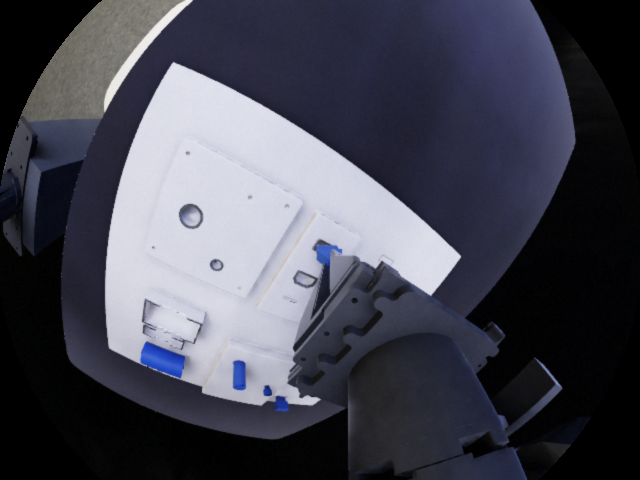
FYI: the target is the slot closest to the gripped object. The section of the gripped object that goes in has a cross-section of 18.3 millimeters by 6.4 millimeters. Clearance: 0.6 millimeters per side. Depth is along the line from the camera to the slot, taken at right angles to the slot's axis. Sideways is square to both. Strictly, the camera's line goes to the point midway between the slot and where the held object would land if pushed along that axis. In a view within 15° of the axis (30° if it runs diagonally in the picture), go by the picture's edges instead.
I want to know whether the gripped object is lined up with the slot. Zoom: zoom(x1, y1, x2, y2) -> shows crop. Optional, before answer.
zoom(260, 190, 360, 290)
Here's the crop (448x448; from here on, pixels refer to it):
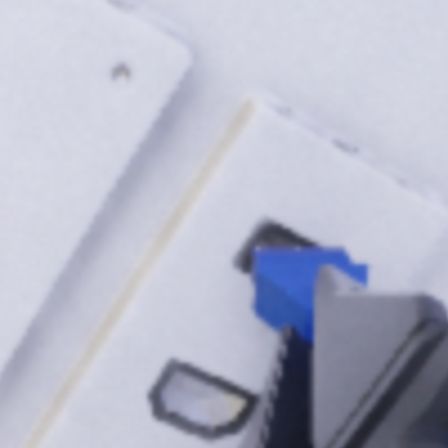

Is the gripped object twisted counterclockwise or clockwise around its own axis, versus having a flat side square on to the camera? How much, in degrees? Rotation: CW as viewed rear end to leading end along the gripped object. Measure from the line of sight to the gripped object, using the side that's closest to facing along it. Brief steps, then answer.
Across its leading end, its midline runs from [251, 263] to [342, 262]
Square to the camera, that would run from [255, 284] to [339, 241]
So it's rolled about 30° clockwise
Answer: 30° clockwise

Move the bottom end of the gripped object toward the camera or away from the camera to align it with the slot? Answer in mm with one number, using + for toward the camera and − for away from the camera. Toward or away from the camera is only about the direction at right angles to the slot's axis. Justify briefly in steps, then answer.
Leading end at [297, 262], slot at [295, 265]
Gap along the axis ≈ 4.7 mm
Pushed straight in, it lands at [291, 252]
Its miss has a component of 13.9 px toward the camera
Scale that way ≈ 4.3 px/mm
Offset = 13.9 / 4.3 = 3.2 mm
Answer: -3.2

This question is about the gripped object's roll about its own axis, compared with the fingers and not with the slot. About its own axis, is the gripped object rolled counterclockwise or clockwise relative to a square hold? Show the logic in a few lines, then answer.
Across its leading end, its midline runs from [251, 263] to [342, 262]
Square in the fingers, that would run from [258, 243] to [334, 281]
So it's rolled about 27° counterclockwise
Answer: Counterclockwise

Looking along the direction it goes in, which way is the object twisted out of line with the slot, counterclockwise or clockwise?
It's twisted 29° counterclockwise out of line.

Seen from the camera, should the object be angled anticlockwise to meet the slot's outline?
No

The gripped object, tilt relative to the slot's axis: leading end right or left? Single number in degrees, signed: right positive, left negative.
0

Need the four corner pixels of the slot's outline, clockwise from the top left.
[267, 229], [344, 270], [323, 299], [246, 260]

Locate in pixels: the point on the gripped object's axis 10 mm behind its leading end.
[309, 286]

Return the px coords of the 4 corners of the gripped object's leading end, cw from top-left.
[252, 248], [344, 247], [340, 276], [250, 278]

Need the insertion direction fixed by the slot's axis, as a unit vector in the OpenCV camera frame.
[-0.22, -0.42, 0.88]

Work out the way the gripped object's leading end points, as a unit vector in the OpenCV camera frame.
[-0.21, -0.41, 0.89]

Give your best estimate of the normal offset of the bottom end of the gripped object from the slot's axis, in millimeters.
3.3
